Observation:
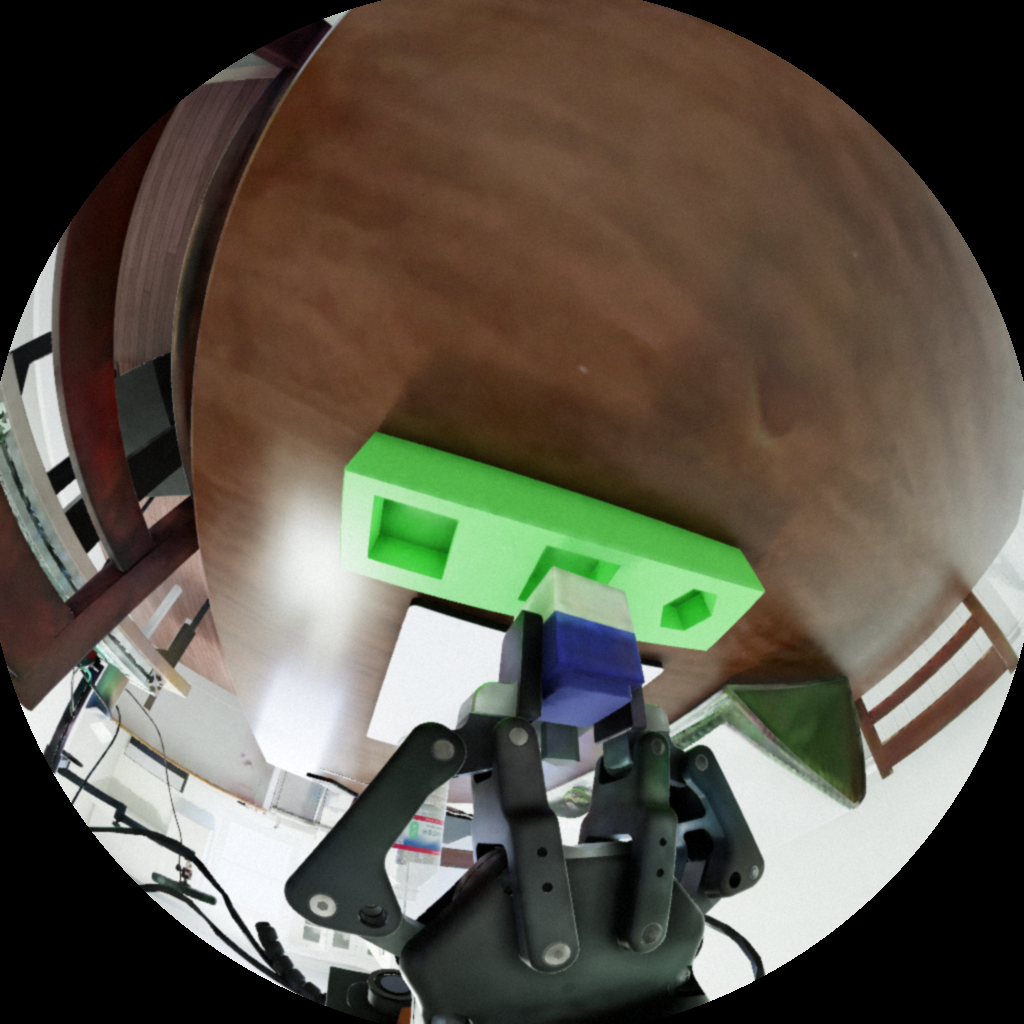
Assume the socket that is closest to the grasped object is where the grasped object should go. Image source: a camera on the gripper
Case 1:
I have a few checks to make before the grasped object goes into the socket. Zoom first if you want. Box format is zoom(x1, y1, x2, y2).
zoom(320, 400, 650, 730)
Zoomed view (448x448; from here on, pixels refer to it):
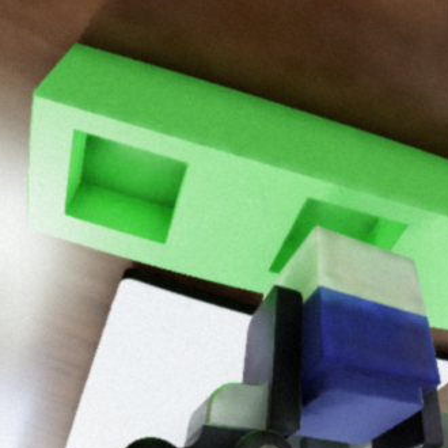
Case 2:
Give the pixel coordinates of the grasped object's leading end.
(337, 277)
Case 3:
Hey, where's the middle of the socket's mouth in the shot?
(336, 249)
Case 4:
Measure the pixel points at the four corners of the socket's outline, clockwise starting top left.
(307, 196), (408, 224), (360, 292), (267, 271)
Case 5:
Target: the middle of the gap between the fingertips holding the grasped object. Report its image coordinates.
(336, 320)
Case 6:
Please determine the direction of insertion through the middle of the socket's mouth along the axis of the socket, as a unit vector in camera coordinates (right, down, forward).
[0.03, -0.57, 0.82]
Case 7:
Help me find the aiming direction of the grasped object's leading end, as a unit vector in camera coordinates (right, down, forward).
[0.04, -0.58, 0.81]
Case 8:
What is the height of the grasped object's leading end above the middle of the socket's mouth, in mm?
19
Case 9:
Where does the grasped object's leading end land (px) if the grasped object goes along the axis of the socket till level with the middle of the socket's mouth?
(332, 231)
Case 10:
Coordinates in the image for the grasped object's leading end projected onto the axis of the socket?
(342, 295)
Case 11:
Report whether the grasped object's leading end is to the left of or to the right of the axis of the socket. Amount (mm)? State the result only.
1 mm left
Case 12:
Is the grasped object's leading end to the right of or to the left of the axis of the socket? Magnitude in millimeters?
1 mm left
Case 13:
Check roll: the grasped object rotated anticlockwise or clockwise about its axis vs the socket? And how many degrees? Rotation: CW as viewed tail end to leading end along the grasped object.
6° clockwise
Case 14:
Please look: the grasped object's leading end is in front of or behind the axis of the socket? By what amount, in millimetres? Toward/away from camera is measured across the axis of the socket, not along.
9 mm in front
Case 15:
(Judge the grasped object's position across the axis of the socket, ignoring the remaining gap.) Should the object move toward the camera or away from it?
away
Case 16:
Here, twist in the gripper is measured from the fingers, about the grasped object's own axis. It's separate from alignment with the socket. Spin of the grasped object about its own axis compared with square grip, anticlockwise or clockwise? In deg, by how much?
3° clockwise
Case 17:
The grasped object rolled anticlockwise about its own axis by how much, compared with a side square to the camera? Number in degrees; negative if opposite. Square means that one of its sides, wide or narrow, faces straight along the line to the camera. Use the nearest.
-34
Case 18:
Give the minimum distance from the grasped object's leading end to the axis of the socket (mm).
9
